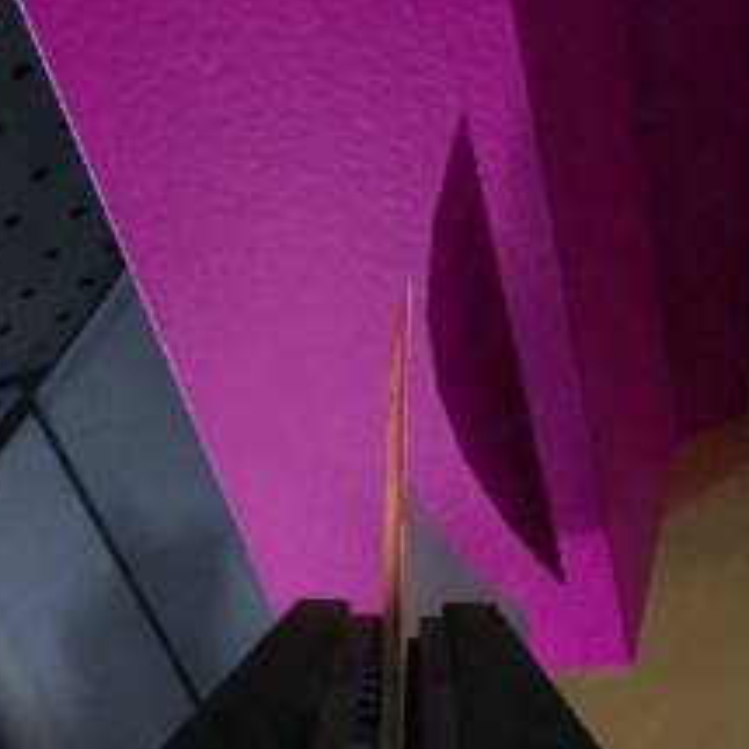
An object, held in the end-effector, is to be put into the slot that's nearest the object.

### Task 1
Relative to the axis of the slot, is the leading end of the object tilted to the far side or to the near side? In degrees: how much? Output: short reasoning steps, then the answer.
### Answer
Leading end at [442, 474]
10 mm back along its center line: [441, 561]
If it were straight, that would be at [419, 538]
The difference has a component of 17.3 px to the far side
At about 8.1 px/mm, that's 17.3 / 8.1 = 2.1 mm
Its back end leans asin(2.1 / 10) = 12° that way, so its leading end points to the near side
Answer: Near side, 12°

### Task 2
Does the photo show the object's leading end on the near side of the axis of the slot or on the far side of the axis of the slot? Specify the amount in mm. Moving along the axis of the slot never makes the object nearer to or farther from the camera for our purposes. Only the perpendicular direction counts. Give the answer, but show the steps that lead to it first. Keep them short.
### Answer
Leading end at [442, 474], slot at [479, 386]
Gap along the axis ≈ 15.7 mm
Pushed straight in, it lands at [475, 384]
Its miss has a component of 0.1 px to the near side
Scale that way ≈ 8.3 px/mm
Offset = 0.1 / 8.3 = 0.0 mm
Answer: 0.0 mm

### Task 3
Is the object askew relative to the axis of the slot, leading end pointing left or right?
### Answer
Left

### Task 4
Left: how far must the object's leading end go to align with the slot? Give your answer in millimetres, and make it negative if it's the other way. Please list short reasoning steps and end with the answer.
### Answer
Leading end at [442, 474], slot at [479, 386]
Gap along the axis ≈ 15.7 mm
Pushed straight in, it lands at [475, 384]
Its miss has a component of 4.9 px left
Scale that way ≈ 9.55 px/mm
Offset = 4.9 / 9.55 = 0.5 mm
Answer: -0.5
